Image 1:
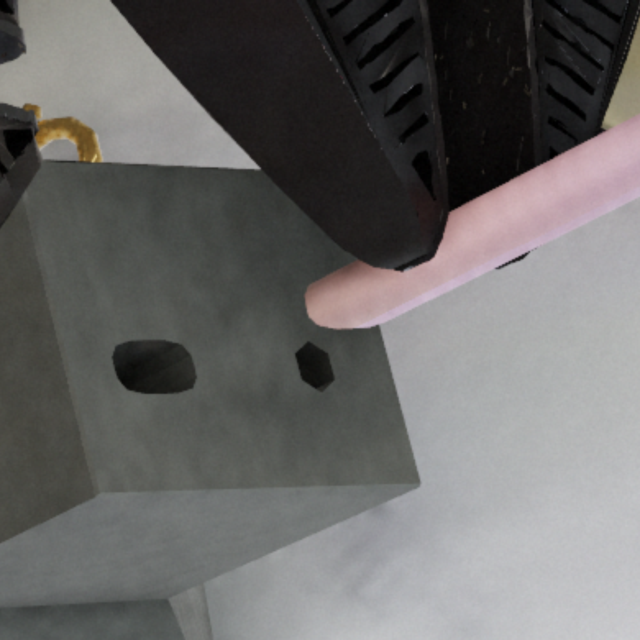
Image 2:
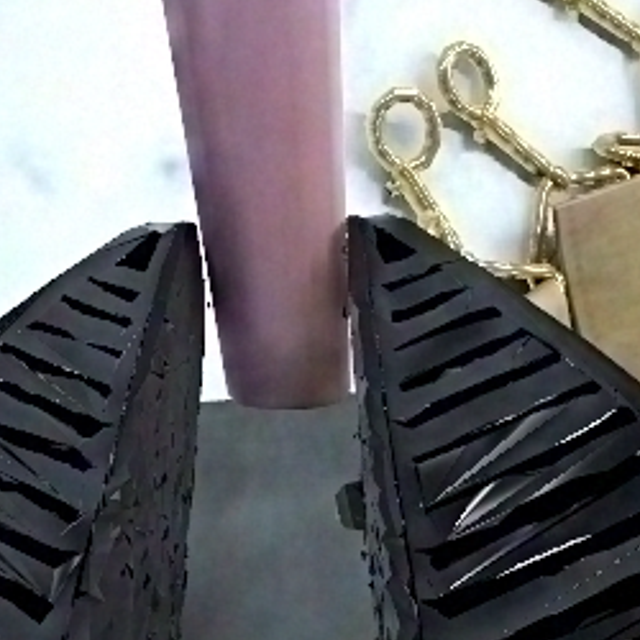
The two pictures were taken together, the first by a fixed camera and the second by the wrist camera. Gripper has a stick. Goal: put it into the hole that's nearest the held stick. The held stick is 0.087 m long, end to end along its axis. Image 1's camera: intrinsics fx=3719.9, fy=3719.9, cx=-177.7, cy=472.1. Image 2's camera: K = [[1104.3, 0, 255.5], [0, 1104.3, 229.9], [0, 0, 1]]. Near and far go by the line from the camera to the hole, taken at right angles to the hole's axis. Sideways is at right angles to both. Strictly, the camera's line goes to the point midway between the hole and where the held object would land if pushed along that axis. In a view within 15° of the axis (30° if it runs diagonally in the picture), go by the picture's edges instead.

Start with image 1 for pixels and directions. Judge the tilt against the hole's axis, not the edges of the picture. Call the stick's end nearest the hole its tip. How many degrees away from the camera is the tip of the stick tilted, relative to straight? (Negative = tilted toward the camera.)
5.4°
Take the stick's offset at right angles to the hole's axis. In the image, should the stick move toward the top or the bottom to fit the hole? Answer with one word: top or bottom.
top
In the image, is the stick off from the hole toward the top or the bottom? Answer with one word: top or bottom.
bottom
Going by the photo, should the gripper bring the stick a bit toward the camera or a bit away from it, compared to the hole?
A bit toward the camera, 7.5 mm.
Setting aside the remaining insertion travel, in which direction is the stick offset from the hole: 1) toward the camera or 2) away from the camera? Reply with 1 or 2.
2
